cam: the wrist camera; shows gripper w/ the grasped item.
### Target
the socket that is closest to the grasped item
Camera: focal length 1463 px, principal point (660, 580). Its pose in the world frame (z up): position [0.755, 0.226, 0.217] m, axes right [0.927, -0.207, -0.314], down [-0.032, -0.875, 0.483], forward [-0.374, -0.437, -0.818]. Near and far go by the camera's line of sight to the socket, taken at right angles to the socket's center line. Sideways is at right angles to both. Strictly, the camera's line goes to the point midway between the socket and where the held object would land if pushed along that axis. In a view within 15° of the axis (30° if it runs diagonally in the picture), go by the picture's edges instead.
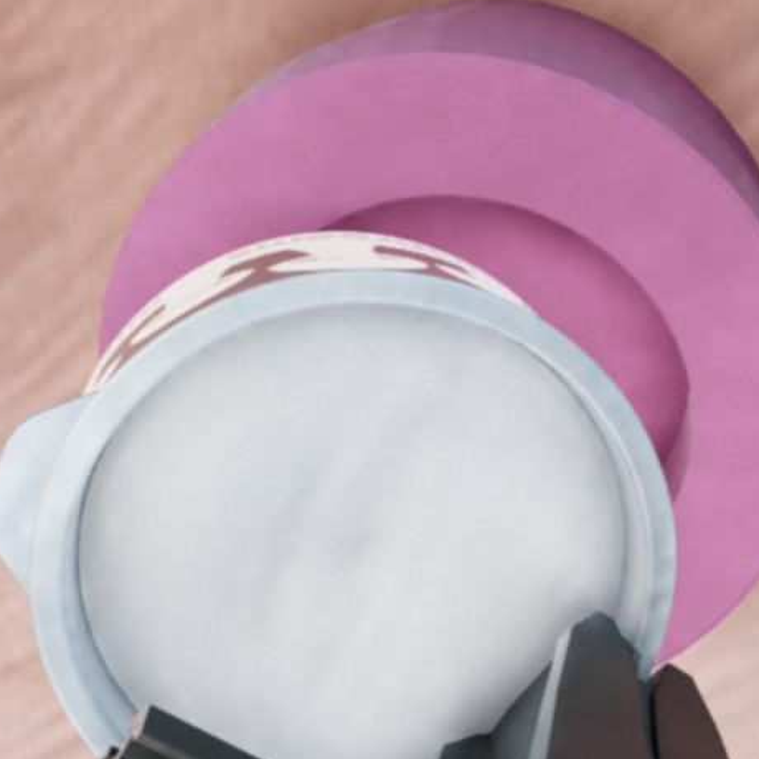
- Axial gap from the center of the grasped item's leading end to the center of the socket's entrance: 33.0 mm
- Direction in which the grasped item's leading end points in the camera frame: [-0.26, -0.35, 0.90]
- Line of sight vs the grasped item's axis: 18°
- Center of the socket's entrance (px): (460, 424)
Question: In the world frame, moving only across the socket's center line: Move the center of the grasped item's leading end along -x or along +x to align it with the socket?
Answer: +x
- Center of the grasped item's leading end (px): (347, 497)
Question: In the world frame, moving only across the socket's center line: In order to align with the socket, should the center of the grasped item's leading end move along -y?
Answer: Yes
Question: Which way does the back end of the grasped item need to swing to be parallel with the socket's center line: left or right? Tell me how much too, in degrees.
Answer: 11° left
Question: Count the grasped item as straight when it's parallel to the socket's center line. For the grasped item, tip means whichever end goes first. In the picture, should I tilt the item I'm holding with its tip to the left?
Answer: No
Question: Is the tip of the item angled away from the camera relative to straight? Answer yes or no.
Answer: yes
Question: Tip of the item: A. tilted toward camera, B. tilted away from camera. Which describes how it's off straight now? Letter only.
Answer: B
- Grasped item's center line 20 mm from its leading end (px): (360, 550)
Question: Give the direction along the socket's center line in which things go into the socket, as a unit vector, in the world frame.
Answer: [-0.30, 0.08, -0.95]
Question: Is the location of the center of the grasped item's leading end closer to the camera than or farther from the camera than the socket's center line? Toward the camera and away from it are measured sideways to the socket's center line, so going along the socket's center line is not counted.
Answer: Closer
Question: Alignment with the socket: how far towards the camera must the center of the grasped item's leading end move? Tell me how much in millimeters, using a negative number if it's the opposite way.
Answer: -1.6
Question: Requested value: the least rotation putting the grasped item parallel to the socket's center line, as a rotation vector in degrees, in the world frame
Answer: [6, -17, -3]
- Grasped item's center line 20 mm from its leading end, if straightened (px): (315, 581)
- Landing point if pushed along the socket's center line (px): (388, 389)
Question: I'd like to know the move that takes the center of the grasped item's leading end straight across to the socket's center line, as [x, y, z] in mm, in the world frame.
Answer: [8.1, -7.4, -3.2]
